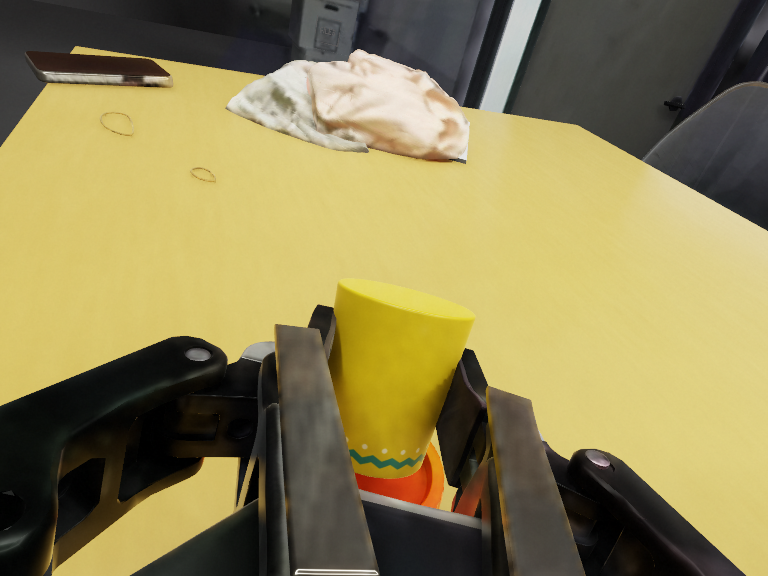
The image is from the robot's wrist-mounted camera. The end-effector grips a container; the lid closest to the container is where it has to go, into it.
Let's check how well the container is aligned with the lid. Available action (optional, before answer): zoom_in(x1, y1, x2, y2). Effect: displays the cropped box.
zoom_in(140, 176, 540, 576)
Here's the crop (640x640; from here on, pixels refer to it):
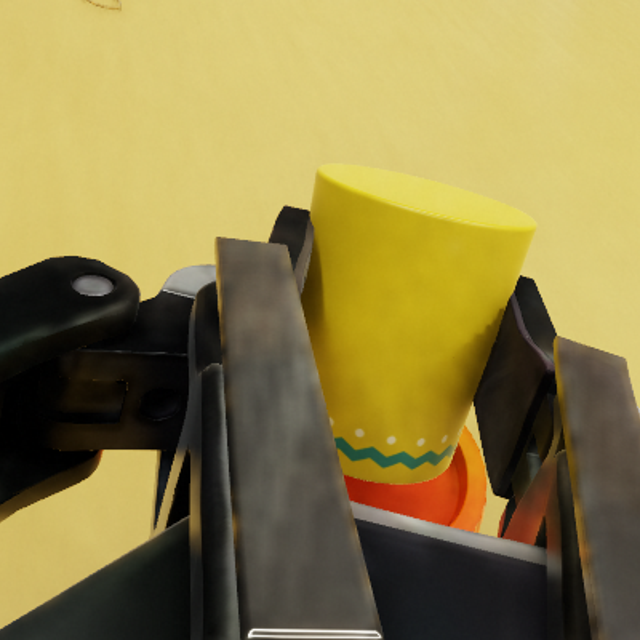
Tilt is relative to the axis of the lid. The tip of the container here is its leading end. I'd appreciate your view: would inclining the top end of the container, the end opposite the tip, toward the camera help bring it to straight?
Yes
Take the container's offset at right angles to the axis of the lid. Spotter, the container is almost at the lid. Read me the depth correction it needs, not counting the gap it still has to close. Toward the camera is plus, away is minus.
-6 mm
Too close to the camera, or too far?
Too close.
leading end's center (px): [364, 435]
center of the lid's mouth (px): [377, 460]
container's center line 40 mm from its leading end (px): [415, 239]
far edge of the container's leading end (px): [379, 401]
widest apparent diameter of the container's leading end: 180 px
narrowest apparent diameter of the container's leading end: 82 px
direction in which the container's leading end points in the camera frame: [-0.24, 0.96, 0.13]
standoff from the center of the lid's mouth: 14 mm
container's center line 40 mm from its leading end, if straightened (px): [413, 283]
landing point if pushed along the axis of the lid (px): [350, 478]
